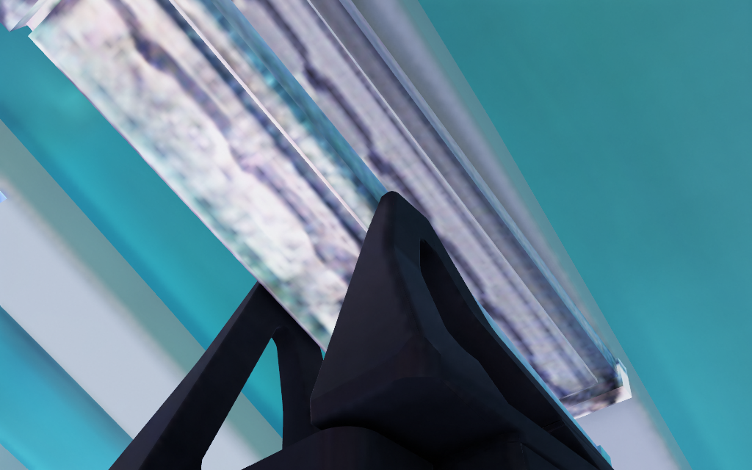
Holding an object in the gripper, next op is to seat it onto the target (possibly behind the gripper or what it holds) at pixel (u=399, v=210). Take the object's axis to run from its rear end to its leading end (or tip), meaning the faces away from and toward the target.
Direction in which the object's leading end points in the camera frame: [0.17, -0.48, 0.86]
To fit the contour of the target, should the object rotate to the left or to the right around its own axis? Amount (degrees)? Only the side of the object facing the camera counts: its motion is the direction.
Right, 1 degree
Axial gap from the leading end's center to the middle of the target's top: 29 mm
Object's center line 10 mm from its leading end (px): (340, 272)
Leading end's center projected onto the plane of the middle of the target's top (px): (369, 199)
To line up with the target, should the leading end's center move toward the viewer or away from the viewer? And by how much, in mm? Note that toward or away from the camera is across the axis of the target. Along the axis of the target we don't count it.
0 mm
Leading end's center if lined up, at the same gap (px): (383, 264)
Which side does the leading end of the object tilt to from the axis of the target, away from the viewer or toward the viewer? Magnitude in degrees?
Away, 1 degree
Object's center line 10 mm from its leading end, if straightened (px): (340, 273)
